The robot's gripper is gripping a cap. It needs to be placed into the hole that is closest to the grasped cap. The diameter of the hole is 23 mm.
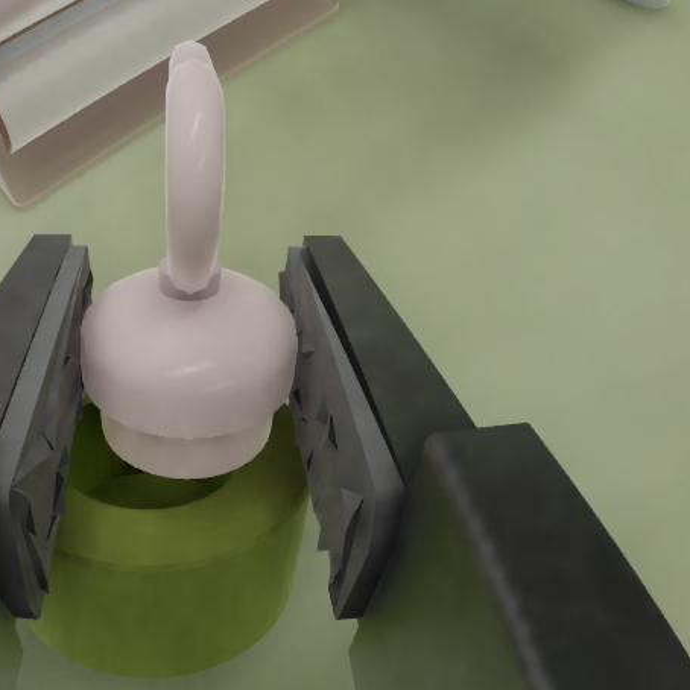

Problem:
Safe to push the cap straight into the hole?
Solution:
Not yet. Swing the cap's rear end 4° to the far side, pivoting on its leading end. Shift the cap 4 mm left and 3 mm to the far side. Then guide it straight in.
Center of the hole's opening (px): [148, 442]
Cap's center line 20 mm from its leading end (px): [190, 256]
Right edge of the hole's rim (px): [244, 441]
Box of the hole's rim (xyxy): [52, 390, 245, 509]
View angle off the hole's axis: 52°
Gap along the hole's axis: 6 mm
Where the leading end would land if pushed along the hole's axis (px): [185, 458]
